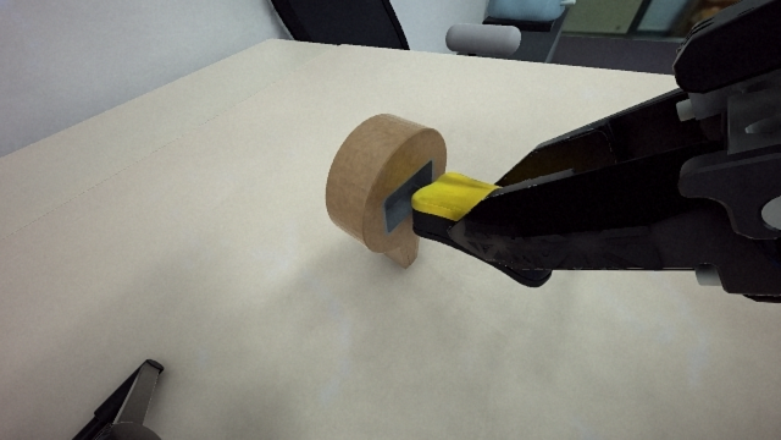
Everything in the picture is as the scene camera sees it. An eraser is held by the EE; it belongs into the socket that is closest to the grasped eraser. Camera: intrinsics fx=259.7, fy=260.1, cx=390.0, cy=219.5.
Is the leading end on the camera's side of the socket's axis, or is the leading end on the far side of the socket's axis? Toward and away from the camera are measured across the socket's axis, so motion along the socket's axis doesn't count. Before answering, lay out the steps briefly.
Leading end at [427, 200], socket at [410, 196]
Gap along the axis ≈ 4.3 mm
Pushed straight in, it lands at [421, 196]
Its miss has a component of 10.1 px away from the camera
Scale that way ≈ 0.8 px/mm
Offset = 10.1 / 0.8 = 12.6 mm
So: Far side

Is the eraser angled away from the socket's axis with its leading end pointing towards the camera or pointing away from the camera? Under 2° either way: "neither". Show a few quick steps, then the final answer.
If it were straight, the eraser would be seen about 67° from end-on
It's seen about 59° from end-on
Its back end leans 67 - 59 = 8° towards the camera, so its leading end points away from the camera
So: Away

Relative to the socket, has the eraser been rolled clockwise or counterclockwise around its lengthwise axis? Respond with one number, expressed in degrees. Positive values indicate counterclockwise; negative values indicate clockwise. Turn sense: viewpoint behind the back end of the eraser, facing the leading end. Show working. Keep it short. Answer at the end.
Across its leading end, its midline runs from [427, 181] to [428, 216]
Matched to the socket, that would run from [425, 183] to [430, 214]
So it's rolled about 11° clockwise
So: -11

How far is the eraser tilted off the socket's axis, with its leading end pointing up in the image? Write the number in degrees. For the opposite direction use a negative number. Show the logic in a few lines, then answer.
Leading end at [427, 200]
20 mm back along its center line: [460, 211]
If it were straight, that would be at [459, 216]
The difference has a component of 4.5 px up in the image
At about 1.98 px/mm, that's 4.5 / 1.98 = 2.3 mm
Its back end leans asin(2.3 / 20) = 7° that way, so its leading end points down in the image
So: -7
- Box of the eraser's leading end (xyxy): [408, 171, 444, 230]
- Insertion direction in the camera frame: [-0.76, -0.46, 0.47]
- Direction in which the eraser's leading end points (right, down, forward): [-0.72, -0.33, 0.61]
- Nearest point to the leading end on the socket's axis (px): [417, 199]
